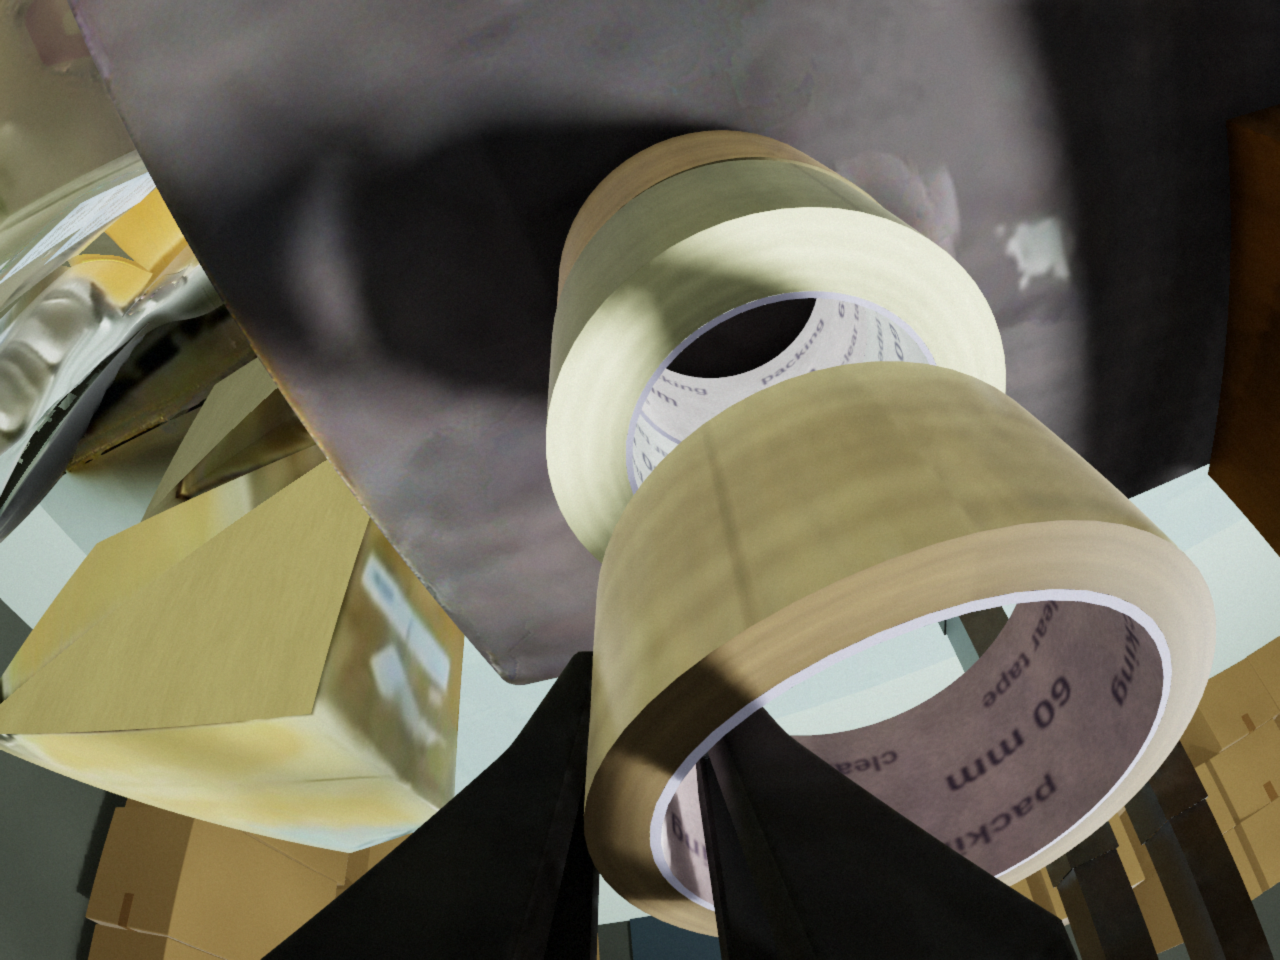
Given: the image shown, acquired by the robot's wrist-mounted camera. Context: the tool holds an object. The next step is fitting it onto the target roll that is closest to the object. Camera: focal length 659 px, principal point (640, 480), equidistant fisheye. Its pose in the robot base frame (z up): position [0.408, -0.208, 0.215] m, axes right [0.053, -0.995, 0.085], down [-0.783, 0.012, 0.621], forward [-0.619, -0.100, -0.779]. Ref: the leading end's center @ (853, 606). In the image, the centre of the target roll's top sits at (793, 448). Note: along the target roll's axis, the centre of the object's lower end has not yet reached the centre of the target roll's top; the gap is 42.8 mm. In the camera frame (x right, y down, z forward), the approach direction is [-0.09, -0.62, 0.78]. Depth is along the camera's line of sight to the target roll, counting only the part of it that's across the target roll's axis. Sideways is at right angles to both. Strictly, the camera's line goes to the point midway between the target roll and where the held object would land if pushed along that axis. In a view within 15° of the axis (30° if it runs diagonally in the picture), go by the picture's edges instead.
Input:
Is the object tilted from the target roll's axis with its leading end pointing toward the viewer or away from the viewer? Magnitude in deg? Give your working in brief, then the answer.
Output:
If it were straight, the object would be seen about 54° from end-on
It's seen about 44° from end-on
Its rear end leans 54 - 44 = 10° toward the viewer, so its leading end points away from the viewer
Answer: away, 10°
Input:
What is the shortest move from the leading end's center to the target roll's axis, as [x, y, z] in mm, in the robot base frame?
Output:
[5.5, 1.6, 0.0]
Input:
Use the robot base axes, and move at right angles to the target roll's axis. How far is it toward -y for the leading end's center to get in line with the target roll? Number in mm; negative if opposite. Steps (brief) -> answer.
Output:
Move to the right ≈ 1.4 mm, along [0.50, -0.86, 0.00]
Move away from the viewer ≈ -5.5 mm, along [-0.86, -0.50, 0.00]
y: 1.4 × -0.86 + -5.5 × -0.5 = 1.5 mm
Answer: -1.5
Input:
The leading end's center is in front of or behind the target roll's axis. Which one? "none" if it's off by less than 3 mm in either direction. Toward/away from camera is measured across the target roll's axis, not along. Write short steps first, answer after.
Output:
Leading end at (853, 606), target roll at (793, 448)
Gap along the axis ≈ 42.8 mm
Pushed straight on, it lands at (795, 467)
Its miss has a component of 18.1 px away from the viewer
Scale that way ≈ 3.27 px/mm
Offset = 18.1 / 3.27 = 5.5 mm
Answer: behind
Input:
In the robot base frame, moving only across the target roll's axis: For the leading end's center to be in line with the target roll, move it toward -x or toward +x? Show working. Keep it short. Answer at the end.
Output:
Move to the right ≈ 1.4 mm, along [0.50, -0.86, 0.00]
Move away from the viewer ≈ -5.5 mm, along [-0.86, -0.50, 0.00]
x: 1.4 × 0.5 + -5.5 × -0.86 = 5.4 mm
Answer: +x
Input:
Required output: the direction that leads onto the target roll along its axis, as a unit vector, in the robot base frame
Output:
[0.00, 0.00, -1.00]
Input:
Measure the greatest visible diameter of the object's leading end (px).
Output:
495 px
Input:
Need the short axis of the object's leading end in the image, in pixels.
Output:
374 px
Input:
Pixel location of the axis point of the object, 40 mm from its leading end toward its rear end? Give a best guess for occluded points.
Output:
(920, 776)
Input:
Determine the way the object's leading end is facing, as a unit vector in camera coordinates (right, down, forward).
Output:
[-0.01, -0.48, 0.88]
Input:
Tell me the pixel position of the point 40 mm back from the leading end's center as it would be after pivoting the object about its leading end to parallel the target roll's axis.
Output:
(923, 795)
